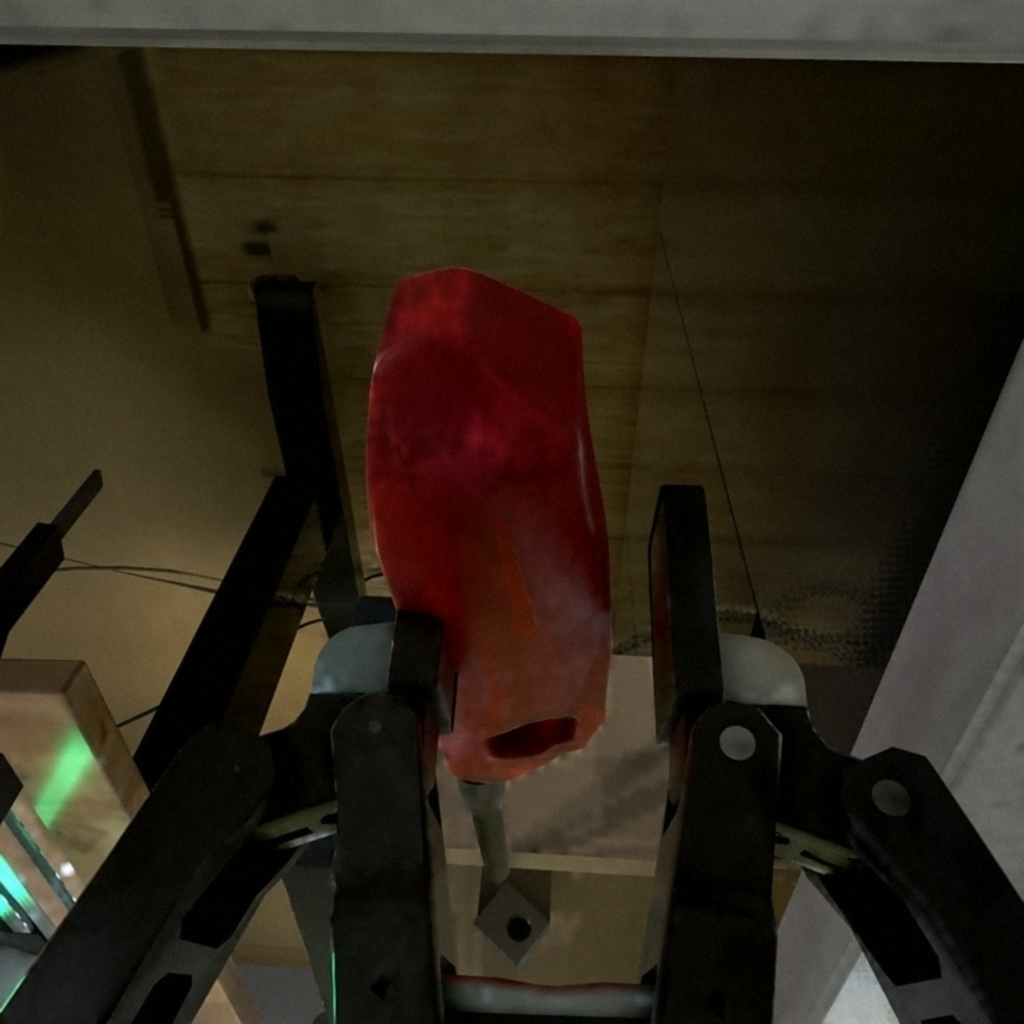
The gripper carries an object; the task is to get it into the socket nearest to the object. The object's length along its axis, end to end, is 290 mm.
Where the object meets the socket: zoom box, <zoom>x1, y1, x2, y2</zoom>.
<zoom>470, 840, 610, 980</zoom>
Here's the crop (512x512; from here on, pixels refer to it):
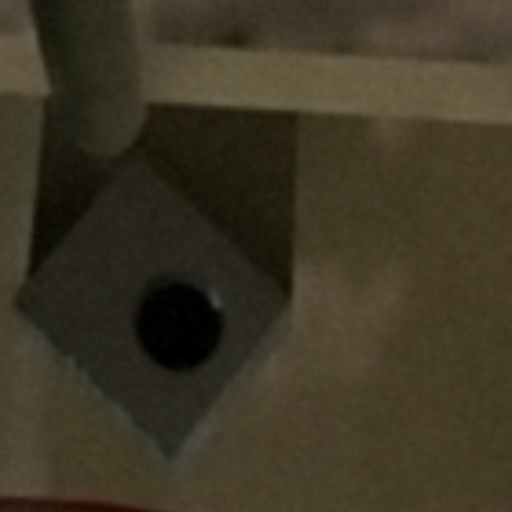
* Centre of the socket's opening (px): (177, 319)
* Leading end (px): (100, 107)
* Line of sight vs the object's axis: 12 deg
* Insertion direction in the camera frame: [0.03, 0.58, 0.82]
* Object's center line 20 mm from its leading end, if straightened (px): (92, 66)
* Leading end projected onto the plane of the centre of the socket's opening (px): (144, 324)

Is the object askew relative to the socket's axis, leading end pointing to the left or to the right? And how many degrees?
1 deg left

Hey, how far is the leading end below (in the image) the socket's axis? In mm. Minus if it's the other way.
+0.7

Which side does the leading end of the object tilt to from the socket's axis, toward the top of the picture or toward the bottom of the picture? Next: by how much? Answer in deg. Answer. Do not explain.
0 deg
